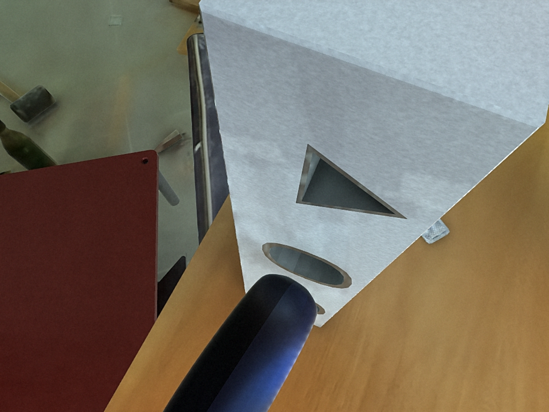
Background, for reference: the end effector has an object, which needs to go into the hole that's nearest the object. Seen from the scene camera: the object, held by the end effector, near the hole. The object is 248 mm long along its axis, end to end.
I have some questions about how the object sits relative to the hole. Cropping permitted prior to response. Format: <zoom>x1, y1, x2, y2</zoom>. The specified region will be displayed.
<zoom>90, 112, 390, 412</zoom>
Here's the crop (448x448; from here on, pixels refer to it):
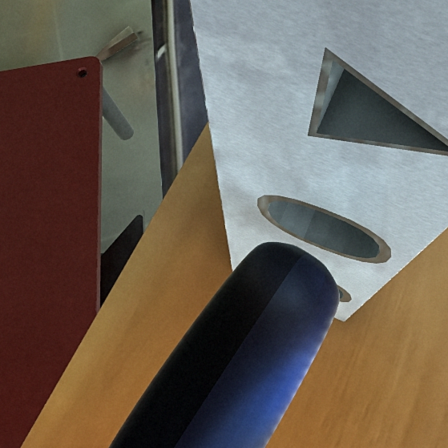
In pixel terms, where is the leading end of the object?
(307, 257)
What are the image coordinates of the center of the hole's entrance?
(322, 230)
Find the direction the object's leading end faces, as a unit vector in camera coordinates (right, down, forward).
[0.54, -0.78, 0.31]
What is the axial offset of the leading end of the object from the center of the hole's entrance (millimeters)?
9.8 mm
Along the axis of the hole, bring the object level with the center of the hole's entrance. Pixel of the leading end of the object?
(320, 224)
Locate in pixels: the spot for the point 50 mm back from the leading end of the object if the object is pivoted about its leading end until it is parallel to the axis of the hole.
(231, 445)
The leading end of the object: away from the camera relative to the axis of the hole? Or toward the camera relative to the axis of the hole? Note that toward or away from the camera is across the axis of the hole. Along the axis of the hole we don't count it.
toward
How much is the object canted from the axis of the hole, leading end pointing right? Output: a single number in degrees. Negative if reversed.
10
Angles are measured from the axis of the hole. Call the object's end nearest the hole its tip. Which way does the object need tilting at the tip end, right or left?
Left
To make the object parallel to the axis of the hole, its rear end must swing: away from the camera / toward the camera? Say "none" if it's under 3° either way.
none
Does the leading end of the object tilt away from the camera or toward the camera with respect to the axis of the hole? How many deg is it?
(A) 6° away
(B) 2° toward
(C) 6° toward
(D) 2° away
B
